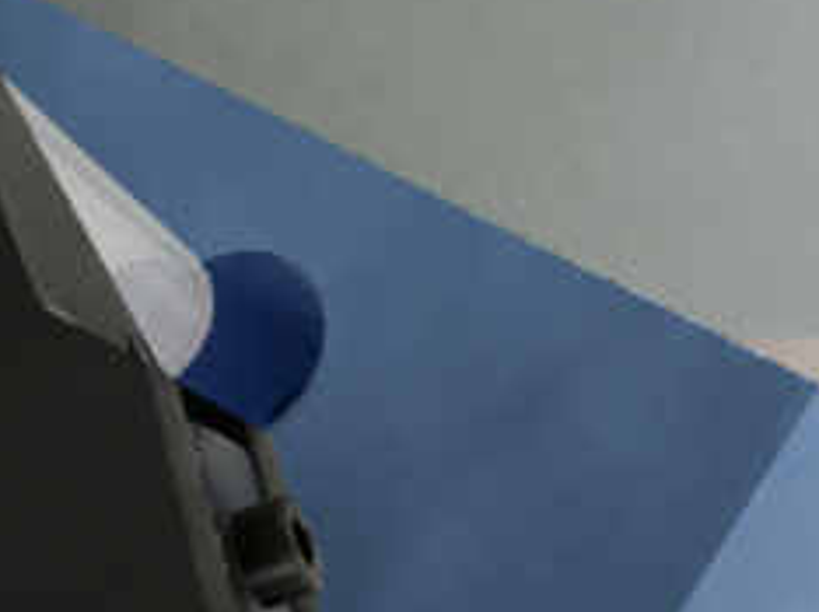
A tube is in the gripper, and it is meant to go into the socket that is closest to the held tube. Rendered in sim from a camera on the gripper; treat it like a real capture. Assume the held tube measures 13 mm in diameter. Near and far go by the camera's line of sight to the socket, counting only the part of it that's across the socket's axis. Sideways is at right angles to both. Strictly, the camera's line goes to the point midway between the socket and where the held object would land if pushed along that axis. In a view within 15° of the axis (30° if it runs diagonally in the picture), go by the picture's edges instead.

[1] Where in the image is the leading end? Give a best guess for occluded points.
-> x=139, y=315
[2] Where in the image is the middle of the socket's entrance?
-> x=228, y=344
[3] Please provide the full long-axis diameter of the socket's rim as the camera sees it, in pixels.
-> 210
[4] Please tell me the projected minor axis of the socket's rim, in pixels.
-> 169
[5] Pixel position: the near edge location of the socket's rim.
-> x=291, y=407
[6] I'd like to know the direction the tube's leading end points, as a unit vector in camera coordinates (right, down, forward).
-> [0.42, 0.49, 0.76]
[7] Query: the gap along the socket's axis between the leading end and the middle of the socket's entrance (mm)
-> 11.6
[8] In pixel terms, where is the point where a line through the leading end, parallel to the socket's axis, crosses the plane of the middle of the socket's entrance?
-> x=201, y=375
